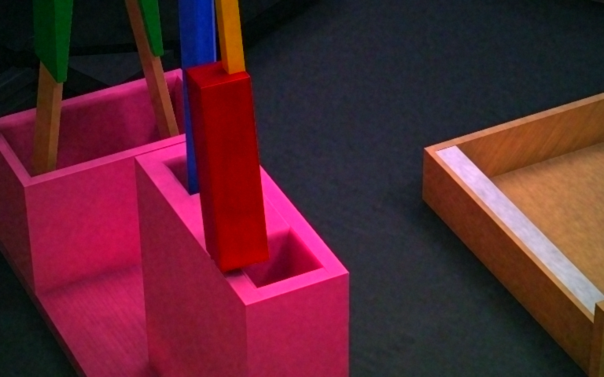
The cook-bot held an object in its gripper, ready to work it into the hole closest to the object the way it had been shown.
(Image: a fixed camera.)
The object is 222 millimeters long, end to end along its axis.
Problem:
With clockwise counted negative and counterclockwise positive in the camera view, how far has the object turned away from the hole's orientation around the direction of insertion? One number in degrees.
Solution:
-5.3°

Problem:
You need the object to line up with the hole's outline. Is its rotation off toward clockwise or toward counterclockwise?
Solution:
It's off toward clockwise.

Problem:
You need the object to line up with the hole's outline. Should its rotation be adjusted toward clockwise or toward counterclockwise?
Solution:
It should be adjusted toward counterclockwise.

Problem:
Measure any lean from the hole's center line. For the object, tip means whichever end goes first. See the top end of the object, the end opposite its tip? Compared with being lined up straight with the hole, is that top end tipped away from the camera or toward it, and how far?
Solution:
Away from the camera, 8.6 degrees.

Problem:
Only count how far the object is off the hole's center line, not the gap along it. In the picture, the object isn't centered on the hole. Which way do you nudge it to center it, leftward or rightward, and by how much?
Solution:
Rightward, 10 mm

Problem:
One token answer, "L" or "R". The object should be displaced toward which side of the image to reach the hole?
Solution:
R

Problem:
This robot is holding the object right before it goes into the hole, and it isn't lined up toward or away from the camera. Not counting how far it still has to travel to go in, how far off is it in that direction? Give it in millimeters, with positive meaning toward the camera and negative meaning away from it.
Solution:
+3 mm

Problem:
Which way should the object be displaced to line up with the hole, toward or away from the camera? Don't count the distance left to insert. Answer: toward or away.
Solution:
away

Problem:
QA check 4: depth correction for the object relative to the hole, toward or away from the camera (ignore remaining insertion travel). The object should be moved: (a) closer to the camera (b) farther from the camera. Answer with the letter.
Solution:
b

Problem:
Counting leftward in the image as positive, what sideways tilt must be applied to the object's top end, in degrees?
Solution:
-3.8°
